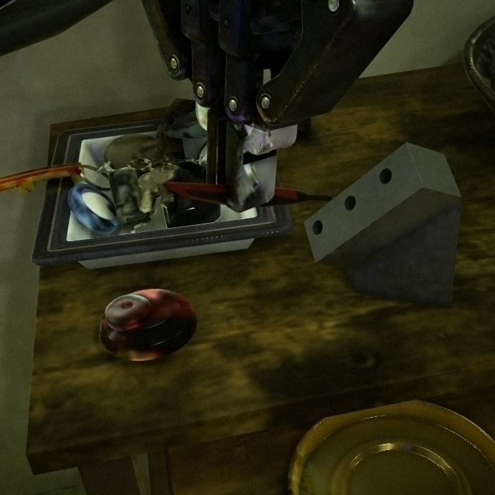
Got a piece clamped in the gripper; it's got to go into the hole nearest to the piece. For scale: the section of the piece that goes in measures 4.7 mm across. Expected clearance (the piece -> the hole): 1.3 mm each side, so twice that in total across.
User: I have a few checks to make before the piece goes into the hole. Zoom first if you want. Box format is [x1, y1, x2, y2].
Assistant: [290, 130, 440, 280]
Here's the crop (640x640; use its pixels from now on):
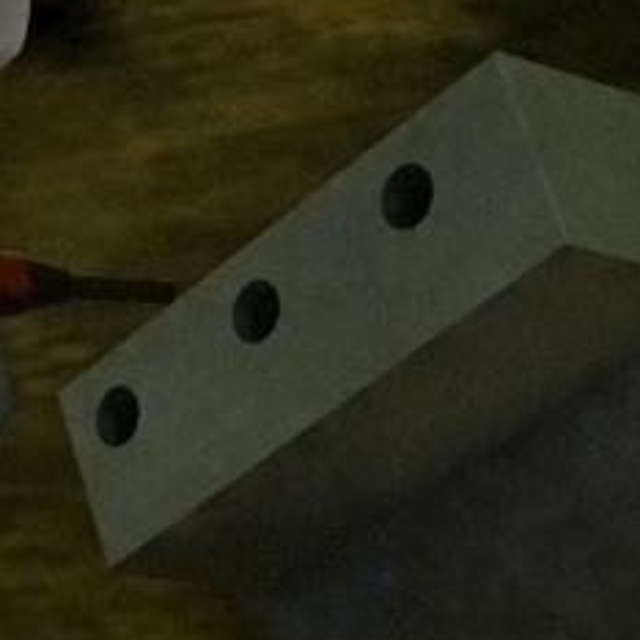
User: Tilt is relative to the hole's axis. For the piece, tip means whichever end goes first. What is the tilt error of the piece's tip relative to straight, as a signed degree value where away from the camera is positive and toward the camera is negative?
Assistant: +4.2°
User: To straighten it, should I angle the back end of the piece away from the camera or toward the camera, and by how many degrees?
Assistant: Away from the camera, 4.2 degrees
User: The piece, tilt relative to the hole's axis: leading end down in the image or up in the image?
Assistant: Up
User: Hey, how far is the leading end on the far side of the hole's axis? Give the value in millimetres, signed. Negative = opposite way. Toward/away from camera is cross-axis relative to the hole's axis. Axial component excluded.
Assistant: -6.8
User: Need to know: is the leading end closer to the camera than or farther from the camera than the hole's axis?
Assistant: Closer
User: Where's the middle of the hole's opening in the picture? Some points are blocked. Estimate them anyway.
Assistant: (255, 311)
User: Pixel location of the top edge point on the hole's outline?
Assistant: (263, 279)
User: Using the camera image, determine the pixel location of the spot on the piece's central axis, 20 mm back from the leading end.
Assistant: (35, 283)
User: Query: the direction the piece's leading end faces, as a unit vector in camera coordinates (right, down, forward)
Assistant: [0.75, 0.00, 0.66]
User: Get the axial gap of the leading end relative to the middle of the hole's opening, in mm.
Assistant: 20.4 mm
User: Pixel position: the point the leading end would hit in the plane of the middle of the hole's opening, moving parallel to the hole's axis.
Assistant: (298, 321)
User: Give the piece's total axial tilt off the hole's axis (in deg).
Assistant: 7.2°
